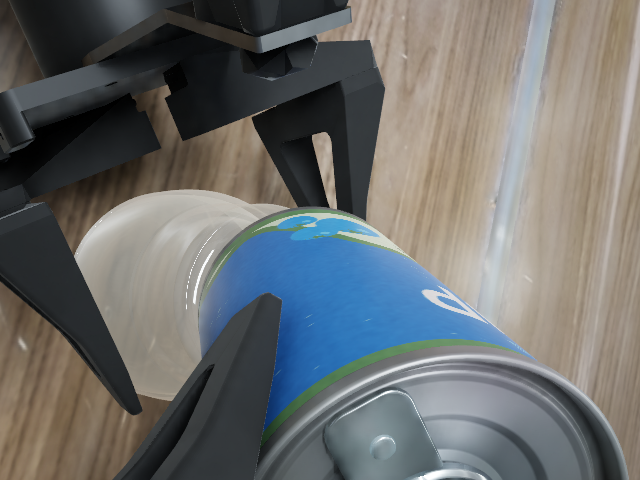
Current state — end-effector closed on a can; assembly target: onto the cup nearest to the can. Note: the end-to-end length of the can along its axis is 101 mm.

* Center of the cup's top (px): (271, 299)
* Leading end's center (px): (307, 311)
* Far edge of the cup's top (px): (350, 305)
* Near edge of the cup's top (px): (180, 291)
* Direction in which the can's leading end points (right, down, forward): [-0.21, -0.26, 0.94]
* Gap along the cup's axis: 16.4 mm
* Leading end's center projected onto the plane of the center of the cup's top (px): (283, 309)
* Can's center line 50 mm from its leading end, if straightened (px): (409, 321)

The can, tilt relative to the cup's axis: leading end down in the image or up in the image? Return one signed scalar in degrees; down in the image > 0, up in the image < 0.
-20

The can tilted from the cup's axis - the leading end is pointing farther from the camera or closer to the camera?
Farther

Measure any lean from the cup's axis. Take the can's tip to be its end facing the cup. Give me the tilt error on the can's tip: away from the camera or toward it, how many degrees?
Away from the camera, 15°

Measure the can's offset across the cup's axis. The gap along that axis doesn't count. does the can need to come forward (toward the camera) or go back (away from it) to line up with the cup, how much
forward, 4.4 mm

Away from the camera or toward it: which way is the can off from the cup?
away
